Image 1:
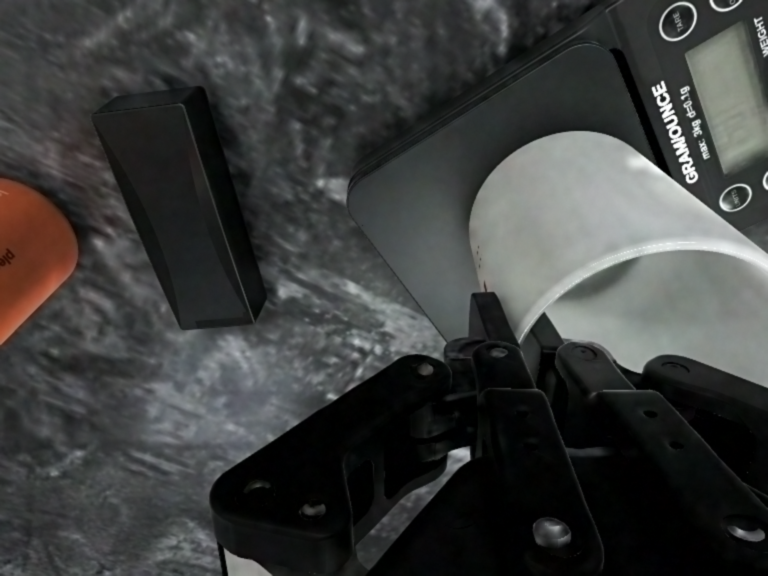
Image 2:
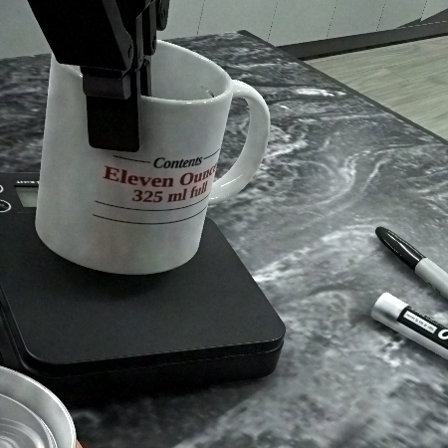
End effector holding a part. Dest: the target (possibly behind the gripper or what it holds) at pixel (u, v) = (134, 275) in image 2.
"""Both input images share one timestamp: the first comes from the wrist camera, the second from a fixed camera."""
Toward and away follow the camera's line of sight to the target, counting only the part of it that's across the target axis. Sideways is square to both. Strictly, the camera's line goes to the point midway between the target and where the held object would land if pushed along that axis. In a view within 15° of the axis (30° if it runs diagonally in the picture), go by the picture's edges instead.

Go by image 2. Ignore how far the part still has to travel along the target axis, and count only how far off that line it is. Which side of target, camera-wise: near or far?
Far.

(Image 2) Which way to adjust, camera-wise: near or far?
Near.

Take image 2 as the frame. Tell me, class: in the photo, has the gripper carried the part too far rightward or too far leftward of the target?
It has carried it too far leftward.

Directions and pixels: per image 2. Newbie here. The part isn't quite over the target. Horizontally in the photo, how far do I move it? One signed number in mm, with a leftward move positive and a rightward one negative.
-11.0 mm

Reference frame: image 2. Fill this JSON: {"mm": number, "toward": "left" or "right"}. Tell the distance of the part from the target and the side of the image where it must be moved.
{"mm": 11.0, "toward": "right"}
